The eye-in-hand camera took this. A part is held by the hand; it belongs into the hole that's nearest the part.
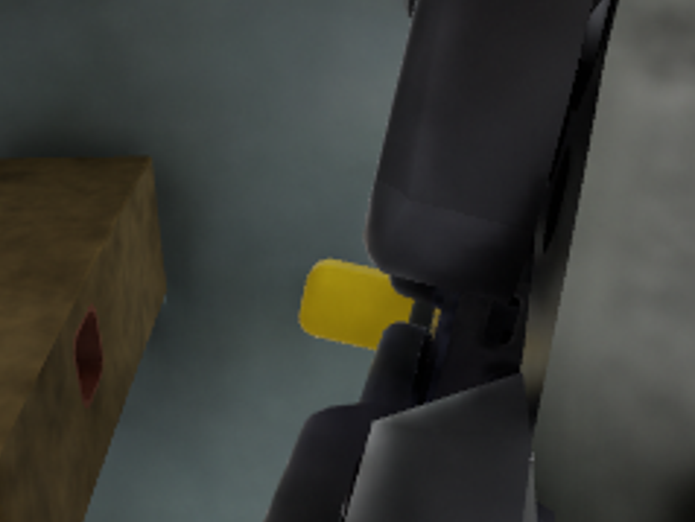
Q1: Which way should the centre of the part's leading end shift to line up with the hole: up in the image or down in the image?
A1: down
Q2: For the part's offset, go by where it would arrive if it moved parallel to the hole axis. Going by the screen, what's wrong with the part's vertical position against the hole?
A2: It's high
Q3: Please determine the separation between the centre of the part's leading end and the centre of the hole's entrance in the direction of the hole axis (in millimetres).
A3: 32.7 mm
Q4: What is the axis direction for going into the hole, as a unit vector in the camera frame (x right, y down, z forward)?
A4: [-1.00, 0.00, -0.03]
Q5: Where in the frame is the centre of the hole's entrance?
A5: [89, 355]
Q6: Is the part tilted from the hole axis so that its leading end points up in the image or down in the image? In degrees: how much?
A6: up, 13°
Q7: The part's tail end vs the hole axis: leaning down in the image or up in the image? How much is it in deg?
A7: down, 13°
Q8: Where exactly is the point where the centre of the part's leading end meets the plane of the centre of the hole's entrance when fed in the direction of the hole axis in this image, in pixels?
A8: [95, 292]
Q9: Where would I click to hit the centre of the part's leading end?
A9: [305, 292]
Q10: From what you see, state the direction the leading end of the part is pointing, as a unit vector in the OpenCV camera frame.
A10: [-0.97, -0.22, -0.04]
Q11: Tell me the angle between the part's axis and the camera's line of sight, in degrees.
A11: 85°
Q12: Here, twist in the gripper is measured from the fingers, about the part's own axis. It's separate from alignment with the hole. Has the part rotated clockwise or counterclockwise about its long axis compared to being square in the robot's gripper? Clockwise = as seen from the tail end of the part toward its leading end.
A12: clockwise
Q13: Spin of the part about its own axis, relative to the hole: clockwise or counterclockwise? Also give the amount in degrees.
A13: clockwise, 19°
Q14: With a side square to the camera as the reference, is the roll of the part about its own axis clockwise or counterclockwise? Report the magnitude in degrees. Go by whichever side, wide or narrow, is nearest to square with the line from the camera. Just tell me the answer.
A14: counterclockwise, 12°
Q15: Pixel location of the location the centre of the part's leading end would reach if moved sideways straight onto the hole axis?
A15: [302, 358]
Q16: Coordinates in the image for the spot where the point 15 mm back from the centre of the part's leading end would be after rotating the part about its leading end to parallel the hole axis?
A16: [404, 293]
